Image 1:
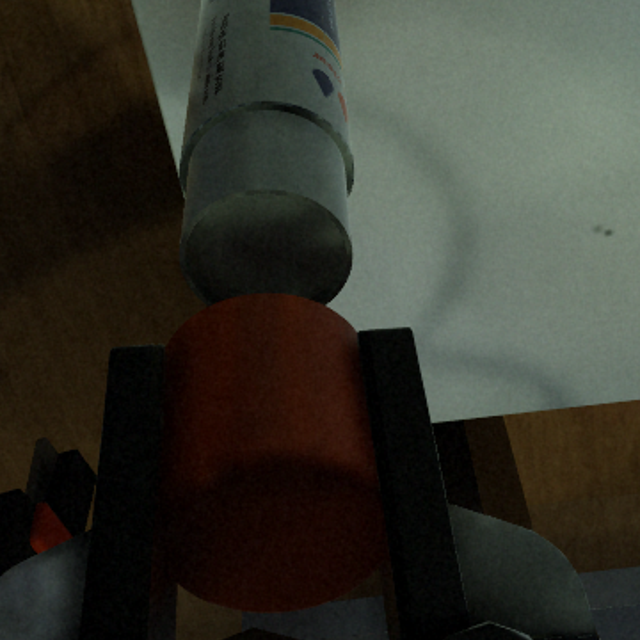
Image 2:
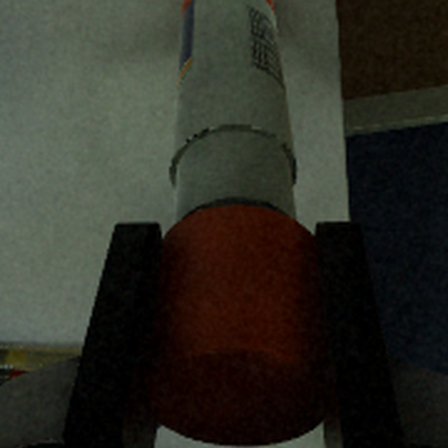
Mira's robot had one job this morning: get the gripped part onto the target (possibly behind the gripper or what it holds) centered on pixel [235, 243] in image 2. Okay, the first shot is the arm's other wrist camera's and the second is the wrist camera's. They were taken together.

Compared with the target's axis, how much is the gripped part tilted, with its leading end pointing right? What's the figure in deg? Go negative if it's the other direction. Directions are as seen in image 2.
3.0
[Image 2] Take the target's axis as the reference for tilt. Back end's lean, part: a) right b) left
b
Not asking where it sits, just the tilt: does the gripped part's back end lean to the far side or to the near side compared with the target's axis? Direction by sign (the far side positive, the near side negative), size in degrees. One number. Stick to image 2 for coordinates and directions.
1.4
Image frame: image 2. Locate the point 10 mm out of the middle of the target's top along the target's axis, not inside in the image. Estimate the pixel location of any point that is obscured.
[237, 285]
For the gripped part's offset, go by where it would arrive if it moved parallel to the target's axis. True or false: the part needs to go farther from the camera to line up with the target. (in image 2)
True
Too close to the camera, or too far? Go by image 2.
Too close.
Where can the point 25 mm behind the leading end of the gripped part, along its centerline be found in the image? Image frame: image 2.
[235, 403]
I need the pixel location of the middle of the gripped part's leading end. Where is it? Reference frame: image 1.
[264, 372]
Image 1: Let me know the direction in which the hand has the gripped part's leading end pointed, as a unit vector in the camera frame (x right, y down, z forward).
[-0.03, -0.47, 0.88]
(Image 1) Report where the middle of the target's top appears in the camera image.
[265, 259]
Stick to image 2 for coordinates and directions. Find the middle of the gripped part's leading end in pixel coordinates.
[239, 261]
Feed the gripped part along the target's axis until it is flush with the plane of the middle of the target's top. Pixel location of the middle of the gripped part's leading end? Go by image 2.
[237, 209]
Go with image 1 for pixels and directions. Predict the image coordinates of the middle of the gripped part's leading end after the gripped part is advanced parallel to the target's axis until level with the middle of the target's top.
[265, 307]
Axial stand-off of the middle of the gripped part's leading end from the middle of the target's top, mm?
12.1 mm
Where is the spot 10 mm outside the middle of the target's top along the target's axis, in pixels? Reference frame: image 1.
[265, 310]
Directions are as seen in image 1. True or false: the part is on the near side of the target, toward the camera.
False
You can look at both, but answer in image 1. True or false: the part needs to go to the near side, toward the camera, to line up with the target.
True
